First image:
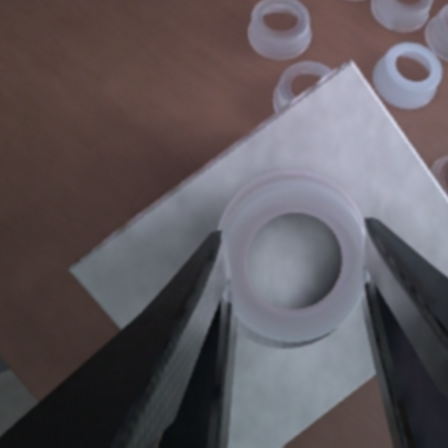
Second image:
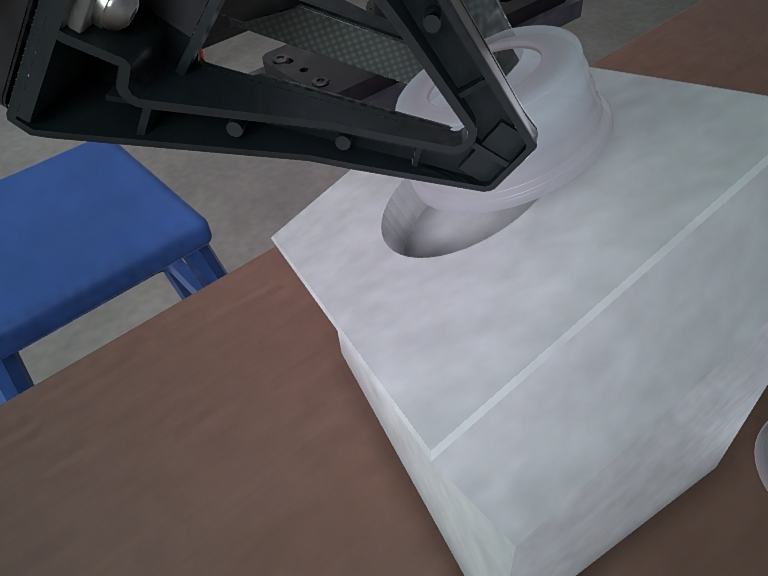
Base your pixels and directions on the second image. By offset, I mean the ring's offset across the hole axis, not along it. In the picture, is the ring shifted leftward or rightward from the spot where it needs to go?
It's shifted rightward.
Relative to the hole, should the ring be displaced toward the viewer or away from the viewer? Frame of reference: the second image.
Away from the viewer
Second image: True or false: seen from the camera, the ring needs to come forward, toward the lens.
False
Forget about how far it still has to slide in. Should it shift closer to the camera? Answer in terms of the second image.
No
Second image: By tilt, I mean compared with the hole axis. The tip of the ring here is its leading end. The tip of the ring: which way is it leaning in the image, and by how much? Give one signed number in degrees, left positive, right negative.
8°
